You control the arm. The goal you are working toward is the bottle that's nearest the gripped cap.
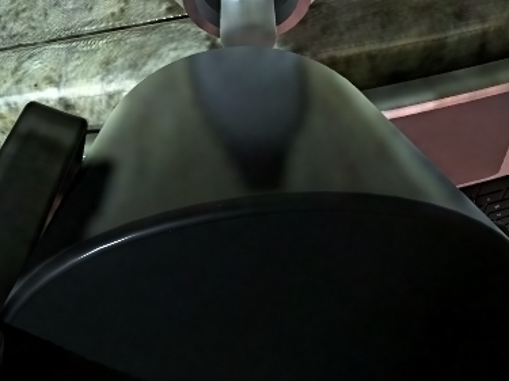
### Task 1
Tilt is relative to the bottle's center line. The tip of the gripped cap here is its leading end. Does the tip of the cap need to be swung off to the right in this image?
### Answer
Yes.

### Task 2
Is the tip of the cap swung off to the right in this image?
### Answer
No.

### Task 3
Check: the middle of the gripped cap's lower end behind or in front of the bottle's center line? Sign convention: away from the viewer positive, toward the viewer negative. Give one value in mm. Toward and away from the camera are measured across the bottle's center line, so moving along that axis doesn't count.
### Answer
-0.3

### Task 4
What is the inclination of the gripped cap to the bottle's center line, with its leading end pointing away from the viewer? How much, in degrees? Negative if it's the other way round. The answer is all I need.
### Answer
37

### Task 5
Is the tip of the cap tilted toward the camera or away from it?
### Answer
away

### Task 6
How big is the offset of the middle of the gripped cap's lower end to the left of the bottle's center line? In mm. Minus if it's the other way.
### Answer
1.9

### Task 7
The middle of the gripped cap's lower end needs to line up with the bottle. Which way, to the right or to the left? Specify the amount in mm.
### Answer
1.9 mm right
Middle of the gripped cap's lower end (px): [245, 196]
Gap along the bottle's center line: 34.6 mm
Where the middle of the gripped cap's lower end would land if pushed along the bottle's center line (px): [239, 42]
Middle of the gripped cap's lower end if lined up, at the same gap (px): [256, 197]
